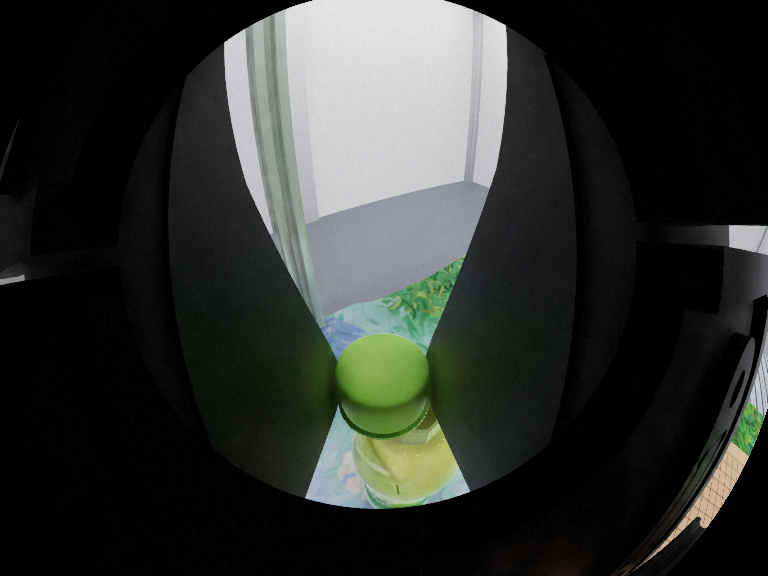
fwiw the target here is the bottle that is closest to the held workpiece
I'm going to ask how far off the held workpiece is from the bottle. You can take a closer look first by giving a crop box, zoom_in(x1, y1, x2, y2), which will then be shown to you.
zoom_in(270, 240, 490, 460)
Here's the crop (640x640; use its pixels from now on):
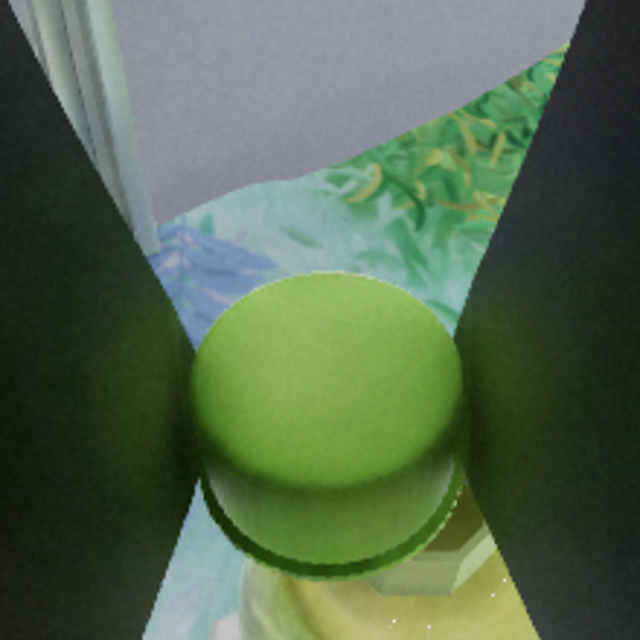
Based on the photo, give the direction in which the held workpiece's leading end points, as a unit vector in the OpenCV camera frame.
[0.03, 0.79, 0.61]
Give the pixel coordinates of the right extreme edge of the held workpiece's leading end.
(465, 468)
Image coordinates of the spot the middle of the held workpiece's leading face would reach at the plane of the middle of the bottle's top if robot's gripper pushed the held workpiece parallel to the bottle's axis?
(332, 514)
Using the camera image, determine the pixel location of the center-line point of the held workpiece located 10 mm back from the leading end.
(328, 417)
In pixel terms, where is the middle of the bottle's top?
(423, 482)
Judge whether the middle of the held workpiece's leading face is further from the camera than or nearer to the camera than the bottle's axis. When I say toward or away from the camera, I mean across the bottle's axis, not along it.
nearer
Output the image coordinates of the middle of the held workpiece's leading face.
(331, 460)
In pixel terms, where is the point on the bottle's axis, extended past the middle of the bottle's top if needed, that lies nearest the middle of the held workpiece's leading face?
(433, 425)
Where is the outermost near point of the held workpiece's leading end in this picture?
(314, 582)
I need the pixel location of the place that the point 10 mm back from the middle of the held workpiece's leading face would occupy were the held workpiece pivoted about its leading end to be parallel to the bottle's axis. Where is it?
(330, 419)
